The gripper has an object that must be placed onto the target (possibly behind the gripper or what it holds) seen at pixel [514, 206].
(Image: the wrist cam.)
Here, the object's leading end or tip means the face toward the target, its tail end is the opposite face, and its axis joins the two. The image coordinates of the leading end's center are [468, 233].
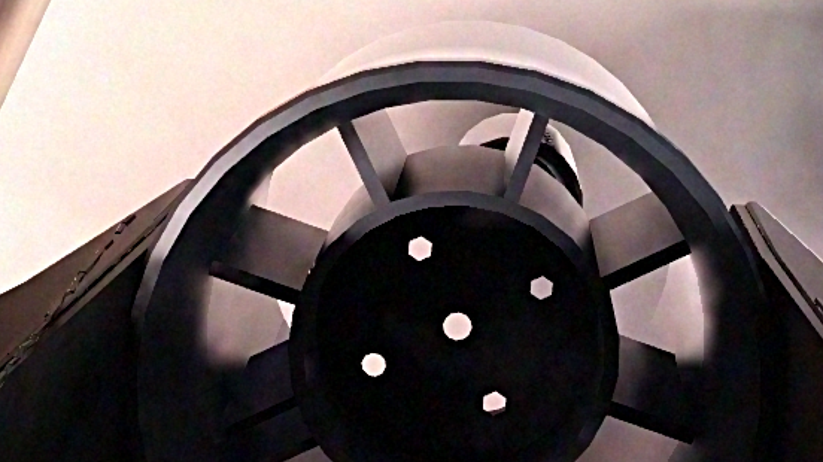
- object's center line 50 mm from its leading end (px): [449, 388]
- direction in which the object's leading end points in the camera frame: [-0.01, -0.08, 1.00]
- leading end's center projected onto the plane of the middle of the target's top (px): [470, 215]
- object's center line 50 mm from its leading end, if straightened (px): [453, 378]
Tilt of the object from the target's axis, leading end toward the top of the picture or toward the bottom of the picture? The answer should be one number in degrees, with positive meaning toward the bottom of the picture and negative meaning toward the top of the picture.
-1
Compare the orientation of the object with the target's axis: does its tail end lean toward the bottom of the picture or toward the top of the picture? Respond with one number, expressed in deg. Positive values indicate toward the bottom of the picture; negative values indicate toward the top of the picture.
1
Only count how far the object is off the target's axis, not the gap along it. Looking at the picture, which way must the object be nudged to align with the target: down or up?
Up
